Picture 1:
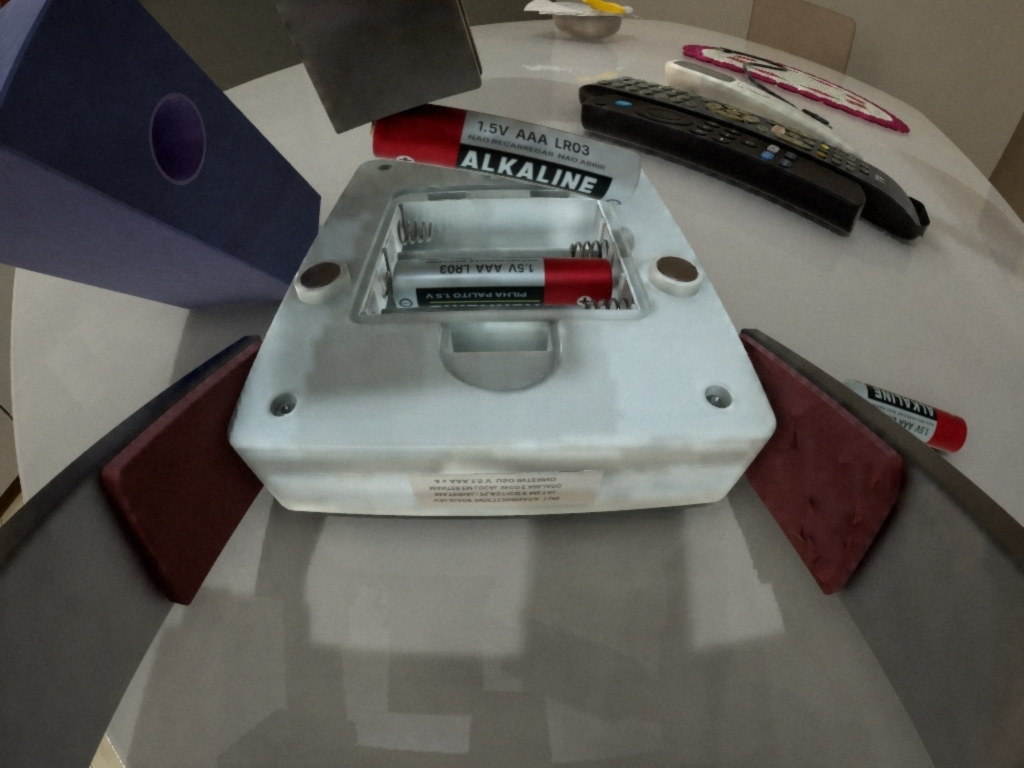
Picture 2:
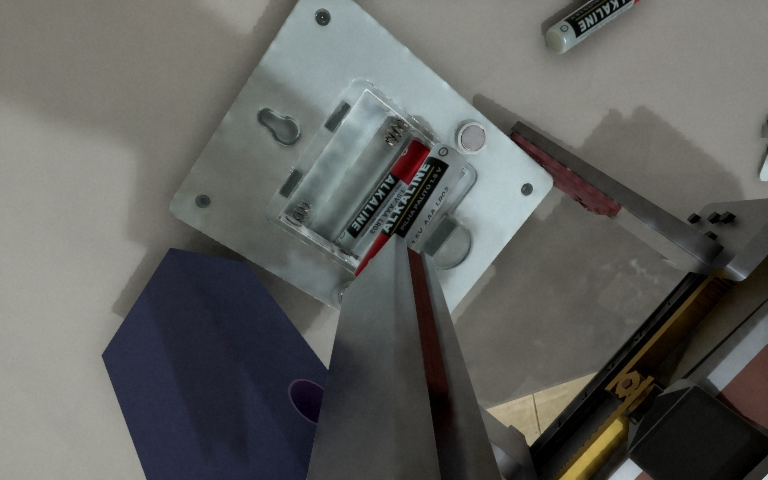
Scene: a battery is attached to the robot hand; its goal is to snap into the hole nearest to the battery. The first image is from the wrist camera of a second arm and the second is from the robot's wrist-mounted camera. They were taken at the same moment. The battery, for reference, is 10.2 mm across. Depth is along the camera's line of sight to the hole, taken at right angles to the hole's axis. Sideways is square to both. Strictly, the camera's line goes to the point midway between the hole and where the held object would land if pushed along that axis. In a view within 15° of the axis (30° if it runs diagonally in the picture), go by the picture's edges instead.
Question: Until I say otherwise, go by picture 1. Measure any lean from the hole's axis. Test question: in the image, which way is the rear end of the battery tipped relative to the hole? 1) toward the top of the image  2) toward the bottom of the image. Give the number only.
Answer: 2
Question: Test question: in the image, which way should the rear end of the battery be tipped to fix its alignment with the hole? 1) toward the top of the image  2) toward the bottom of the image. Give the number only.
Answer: 1
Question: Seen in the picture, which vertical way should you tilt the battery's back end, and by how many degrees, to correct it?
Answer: Up, 13°
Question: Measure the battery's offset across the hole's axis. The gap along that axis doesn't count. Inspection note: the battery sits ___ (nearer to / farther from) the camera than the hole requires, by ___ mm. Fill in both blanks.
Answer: Farther from, 6.7 mm
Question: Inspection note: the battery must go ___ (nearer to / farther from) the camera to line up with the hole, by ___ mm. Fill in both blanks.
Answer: Nearer to, 6.7 mm
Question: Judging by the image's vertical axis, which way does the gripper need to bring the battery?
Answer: Up
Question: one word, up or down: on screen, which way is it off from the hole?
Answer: down
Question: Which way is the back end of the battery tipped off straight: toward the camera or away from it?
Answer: The back end is tipped away from the camera.
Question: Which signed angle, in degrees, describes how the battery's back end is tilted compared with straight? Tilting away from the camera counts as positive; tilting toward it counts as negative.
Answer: +4°
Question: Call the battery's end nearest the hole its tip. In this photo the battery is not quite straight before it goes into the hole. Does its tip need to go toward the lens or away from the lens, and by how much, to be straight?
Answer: Away from the lens, 4°
